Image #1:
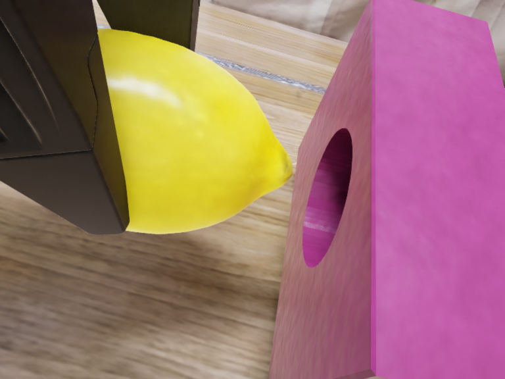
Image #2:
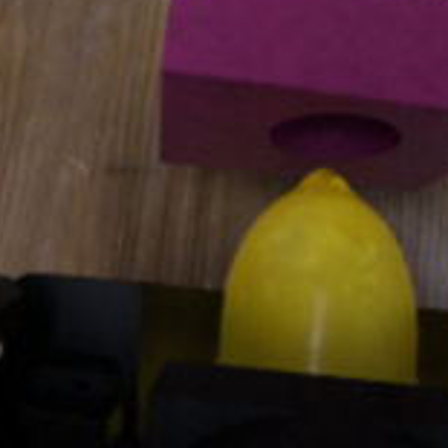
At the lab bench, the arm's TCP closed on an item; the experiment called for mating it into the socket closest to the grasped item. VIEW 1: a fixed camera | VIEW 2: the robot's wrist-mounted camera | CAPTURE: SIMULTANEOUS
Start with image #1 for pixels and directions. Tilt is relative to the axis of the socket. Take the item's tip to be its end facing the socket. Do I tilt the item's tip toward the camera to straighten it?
No.
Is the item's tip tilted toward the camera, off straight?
Yes.
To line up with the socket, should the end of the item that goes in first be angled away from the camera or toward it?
away
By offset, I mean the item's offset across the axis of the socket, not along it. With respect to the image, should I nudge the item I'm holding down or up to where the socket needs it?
down
